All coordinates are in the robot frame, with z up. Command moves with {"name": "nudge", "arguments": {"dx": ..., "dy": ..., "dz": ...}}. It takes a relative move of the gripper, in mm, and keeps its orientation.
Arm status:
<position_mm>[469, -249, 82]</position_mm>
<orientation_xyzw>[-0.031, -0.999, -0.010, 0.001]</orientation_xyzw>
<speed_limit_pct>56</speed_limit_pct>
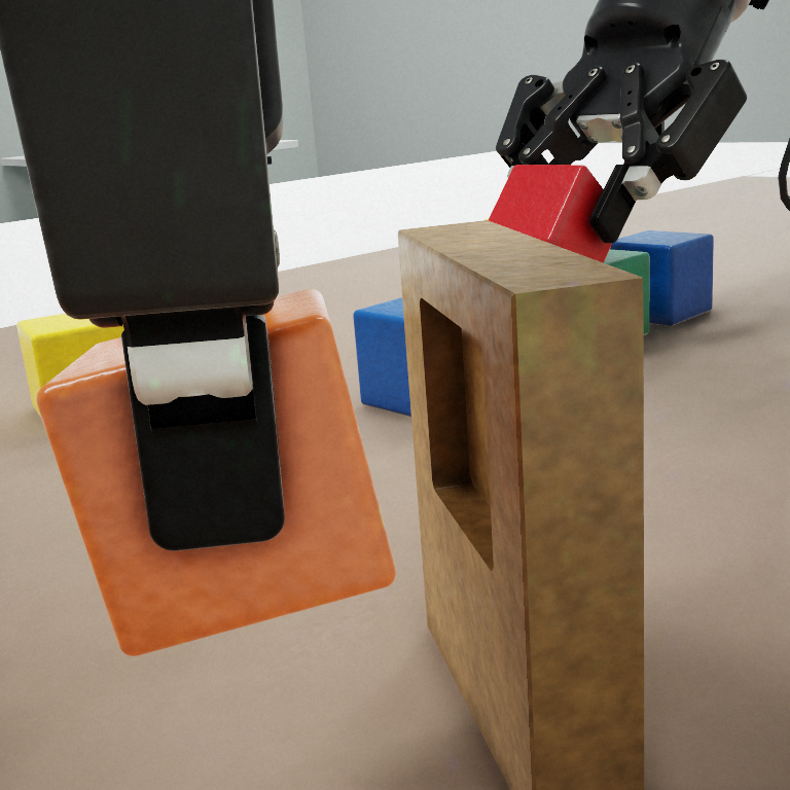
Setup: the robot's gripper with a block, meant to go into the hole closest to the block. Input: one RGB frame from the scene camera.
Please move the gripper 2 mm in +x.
{"name": "nudge", "arguments": {"dx": 2, "dy": 0, "dz": 0}}
